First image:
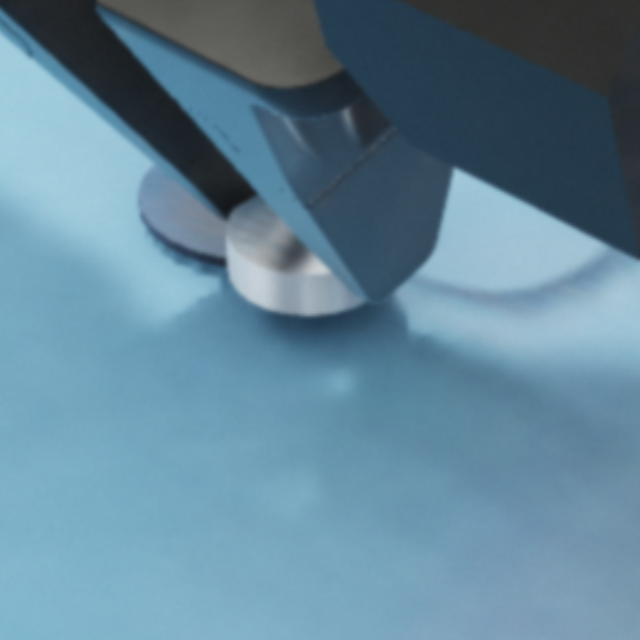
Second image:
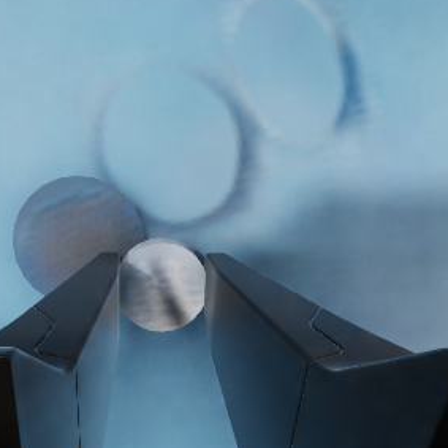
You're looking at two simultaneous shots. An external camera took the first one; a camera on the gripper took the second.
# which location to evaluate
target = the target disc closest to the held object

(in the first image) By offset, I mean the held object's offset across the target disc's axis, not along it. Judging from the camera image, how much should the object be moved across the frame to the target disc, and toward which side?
6.8 mm toward the left

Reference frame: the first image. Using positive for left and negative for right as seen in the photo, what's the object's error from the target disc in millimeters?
-6.8 mm

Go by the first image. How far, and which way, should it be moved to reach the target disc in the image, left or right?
6.8 mm left

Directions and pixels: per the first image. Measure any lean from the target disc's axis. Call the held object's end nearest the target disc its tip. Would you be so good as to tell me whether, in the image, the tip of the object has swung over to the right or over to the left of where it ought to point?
It has swung 2° over to the right.

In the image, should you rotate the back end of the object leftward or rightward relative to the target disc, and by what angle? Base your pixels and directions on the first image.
Rightward, 2°

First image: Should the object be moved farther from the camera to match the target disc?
Yes

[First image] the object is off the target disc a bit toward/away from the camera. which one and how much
toward, 19.3 mm
